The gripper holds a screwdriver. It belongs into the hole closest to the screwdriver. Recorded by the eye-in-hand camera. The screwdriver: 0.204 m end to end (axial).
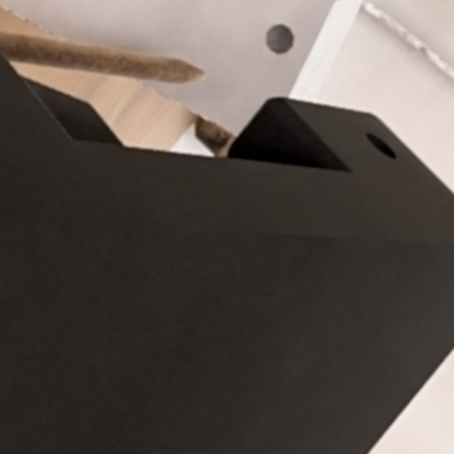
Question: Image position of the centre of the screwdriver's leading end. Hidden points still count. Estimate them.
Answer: (202, 75)
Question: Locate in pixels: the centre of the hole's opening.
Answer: (279, 39)
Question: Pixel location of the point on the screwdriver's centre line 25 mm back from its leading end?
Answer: (122, 62)
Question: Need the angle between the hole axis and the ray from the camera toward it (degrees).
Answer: 10.0
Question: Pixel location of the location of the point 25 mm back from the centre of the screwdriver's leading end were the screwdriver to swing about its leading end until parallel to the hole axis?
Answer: (168, 85)
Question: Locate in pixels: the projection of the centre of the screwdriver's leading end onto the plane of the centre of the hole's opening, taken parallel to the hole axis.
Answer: (230, 66)
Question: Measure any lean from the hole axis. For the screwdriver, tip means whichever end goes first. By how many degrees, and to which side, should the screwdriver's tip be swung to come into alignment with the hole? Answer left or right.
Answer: 18.4 degrees, left
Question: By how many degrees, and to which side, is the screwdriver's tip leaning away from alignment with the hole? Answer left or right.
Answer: 18.4 degrees, right
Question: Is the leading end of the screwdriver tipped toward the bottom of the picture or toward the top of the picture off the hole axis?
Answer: down
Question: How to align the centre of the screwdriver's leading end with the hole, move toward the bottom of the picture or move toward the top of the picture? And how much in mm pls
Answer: 5 mm up
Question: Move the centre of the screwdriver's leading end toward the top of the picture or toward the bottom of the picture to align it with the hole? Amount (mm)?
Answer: 5 mm up
